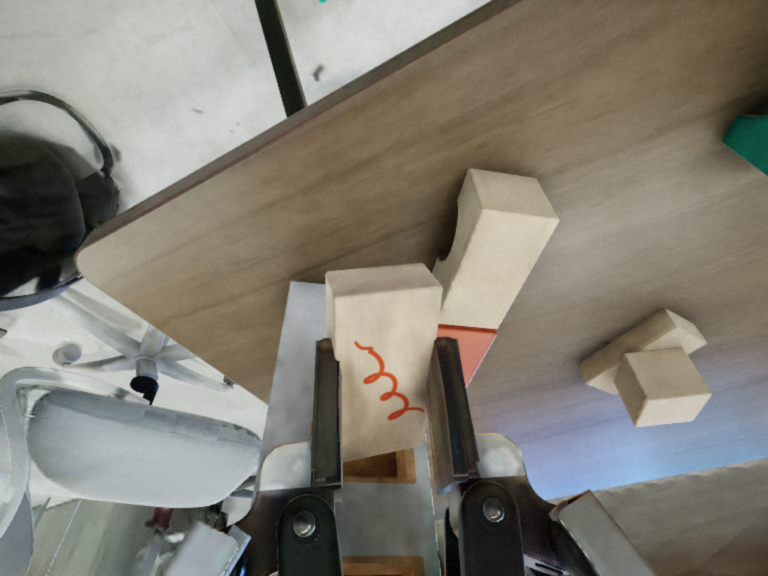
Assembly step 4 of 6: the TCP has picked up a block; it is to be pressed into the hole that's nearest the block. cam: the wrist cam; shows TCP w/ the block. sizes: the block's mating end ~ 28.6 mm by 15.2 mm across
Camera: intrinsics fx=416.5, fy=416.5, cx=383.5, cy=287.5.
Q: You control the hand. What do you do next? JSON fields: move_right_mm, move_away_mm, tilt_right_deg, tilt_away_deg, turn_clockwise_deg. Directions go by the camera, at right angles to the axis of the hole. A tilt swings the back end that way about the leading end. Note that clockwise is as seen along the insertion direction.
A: {"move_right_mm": -3.0, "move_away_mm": -0.2, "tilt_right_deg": 11, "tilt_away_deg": -13, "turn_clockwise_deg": 12}
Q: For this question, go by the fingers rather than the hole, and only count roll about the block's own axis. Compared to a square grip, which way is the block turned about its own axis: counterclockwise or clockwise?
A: Counterclockwise
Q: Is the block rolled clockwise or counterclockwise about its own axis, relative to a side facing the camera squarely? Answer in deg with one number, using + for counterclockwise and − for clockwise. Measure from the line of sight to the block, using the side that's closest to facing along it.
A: 17
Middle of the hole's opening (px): (362, 451)
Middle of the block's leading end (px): (375, 436)
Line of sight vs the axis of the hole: 25°
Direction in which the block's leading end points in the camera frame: [-0.04, 0.87, 0.49]
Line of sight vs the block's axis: 41°
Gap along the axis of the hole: 12.9 mm
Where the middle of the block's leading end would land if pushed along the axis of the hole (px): (370, 453)
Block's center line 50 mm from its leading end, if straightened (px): (405, 346)
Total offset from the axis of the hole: 3.0 mm
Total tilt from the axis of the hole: 17°
